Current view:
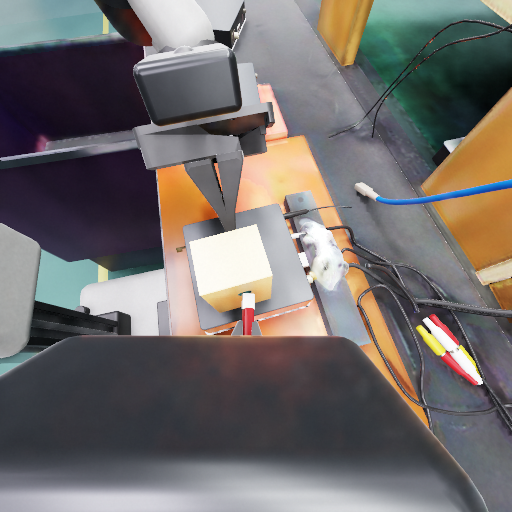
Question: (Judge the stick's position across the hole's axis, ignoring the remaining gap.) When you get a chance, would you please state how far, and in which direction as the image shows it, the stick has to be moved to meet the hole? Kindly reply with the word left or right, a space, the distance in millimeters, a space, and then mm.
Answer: left 2.1 mm
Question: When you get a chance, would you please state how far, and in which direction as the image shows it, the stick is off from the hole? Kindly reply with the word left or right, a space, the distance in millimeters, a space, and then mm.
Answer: right 2.1 mm
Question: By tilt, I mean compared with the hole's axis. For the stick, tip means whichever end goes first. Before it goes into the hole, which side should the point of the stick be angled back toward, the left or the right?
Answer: It should be angled back toward the left.
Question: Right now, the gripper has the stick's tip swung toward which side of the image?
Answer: Right
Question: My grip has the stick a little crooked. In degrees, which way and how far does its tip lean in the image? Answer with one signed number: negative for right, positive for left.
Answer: -16°
